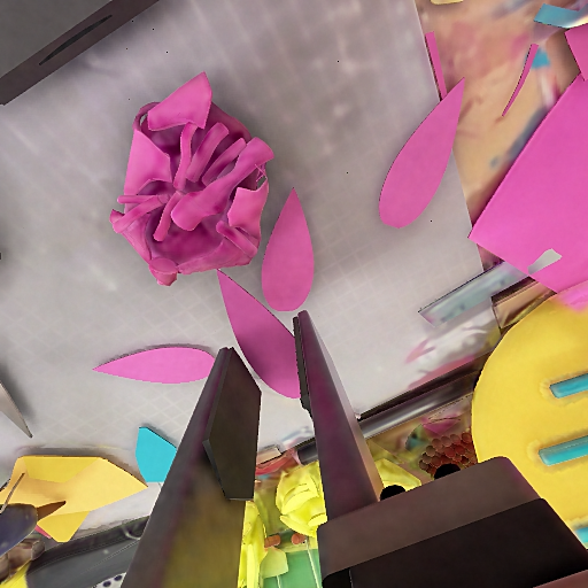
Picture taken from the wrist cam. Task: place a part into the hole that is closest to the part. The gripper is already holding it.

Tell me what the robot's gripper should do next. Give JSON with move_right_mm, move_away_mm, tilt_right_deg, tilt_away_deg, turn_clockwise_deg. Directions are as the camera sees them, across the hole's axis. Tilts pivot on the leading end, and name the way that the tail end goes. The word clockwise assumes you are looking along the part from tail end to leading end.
{"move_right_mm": -0.3, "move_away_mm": -0.3, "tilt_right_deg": -2, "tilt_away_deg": -5, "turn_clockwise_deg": 0}

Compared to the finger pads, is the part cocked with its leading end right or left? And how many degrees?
2.1 deg left

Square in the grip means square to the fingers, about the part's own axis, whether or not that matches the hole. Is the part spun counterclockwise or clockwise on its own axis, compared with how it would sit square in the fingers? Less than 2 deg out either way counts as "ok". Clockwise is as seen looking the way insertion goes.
Counterclockwise
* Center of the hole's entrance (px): [73, 39]
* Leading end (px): [216, 268]
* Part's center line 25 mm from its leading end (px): [252, 323]
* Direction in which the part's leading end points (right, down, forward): [-0.47, -0.81, -0.35]
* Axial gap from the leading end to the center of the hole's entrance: 77.5 mm
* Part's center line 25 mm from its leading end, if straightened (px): [252, 326]
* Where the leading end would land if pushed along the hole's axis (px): [75, 39]
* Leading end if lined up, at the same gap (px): [216, 269]
